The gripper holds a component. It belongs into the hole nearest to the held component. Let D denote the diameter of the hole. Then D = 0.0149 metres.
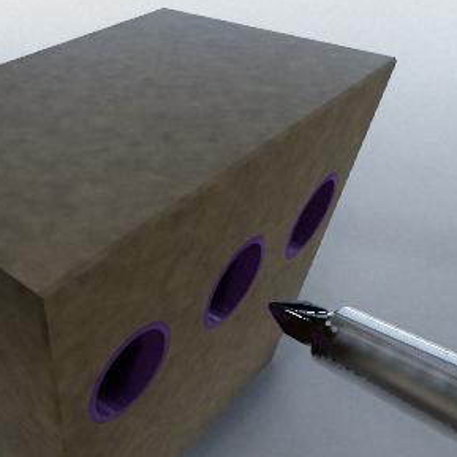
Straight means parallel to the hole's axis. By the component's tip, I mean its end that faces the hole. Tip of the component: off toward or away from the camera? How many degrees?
Away, 17°
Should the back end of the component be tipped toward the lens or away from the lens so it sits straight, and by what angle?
Away from the lens, 17°
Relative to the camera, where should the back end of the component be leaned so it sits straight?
Away from the camera
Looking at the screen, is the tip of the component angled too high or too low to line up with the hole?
Too low
